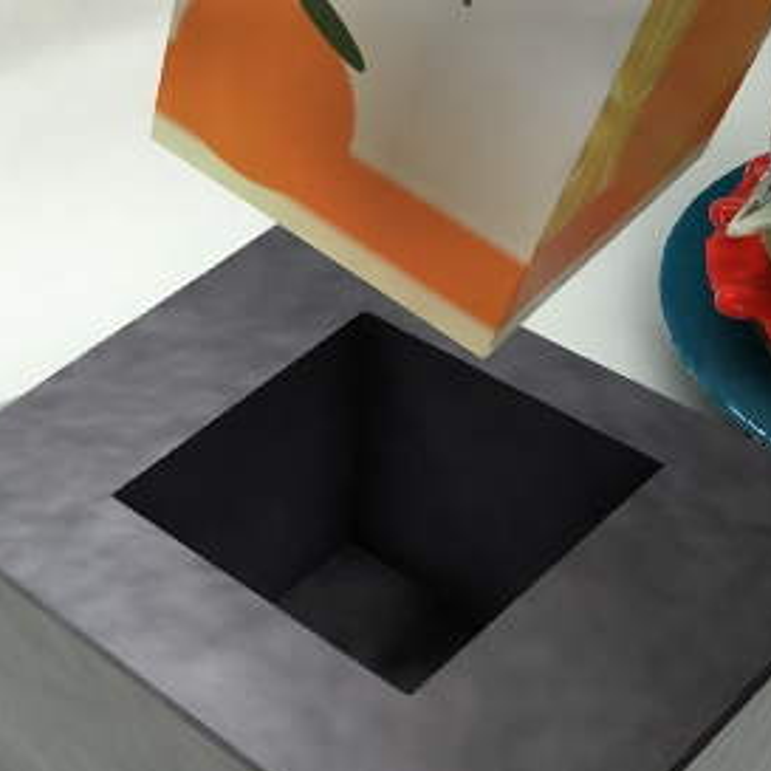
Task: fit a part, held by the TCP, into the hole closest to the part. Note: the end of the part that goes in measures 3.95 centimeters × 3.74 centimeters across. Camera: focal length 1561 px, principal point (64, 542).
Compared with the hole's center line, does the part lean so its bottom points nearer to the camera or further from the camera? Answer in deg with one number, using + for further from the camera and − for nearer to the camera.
+5
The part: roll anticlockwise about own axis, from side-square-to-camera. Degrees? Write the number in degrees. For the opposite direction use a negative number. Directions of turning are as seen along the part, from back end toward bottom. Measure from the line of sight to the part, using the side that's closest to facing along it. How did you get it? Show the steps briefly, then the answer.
Across its bottom, its midline runs from (276, 50) to (600, 252)
Square to the camera, that would run from (245, 84) to (624, 212)
So it's rolled about 21° clockwise
Final answer: -21
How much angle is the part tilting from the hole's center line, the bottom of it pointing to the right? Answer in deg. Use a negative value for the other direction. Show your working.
Bottom at (432, 147)
10 mm back along its center line: (466, 57)
If it were straight, that would be at (441, 49)
The difference has a component of 25.9 px to the right
At about 11.63 px/mm, that's 25.9 / 11.63 = 2.2 mm
Its back end leans asin(2.2 / 10) = 13° that way, so its bottom points to the left
Final answer: -13
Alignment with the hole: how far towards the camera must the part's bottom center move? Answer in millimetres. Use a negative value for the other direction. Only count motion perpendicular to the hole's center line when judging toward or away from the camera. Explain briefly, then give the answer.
Bottom at (432, 147), hole at (384, 480)
Gap along the axis ≈ 32.7 mm
Pushed straight in, it lands at (407, 409)
Its miss has a component of 71.9 px further from the camera
Scale that way ≈ 6.44 px/mm
Offset = 71.9 / 6.44 = 11.2 mm
Final answer: +11.2
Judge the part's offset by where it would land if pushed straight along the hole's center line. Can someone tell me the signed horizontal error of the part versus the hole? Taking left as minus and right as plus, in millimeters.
+1.7 mm
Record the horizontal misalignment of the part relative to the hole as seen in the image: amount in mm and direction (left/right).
1.7 mm right
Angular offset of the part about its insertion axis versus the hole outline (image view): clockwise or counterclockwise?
counterclockwise
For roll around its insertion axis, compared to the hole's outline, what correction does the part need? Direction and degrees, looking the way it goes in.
Clockwise 5°
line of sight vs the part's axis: 54 degrees
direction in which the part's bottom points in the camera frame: [-0.11, 0.59, 0.80]
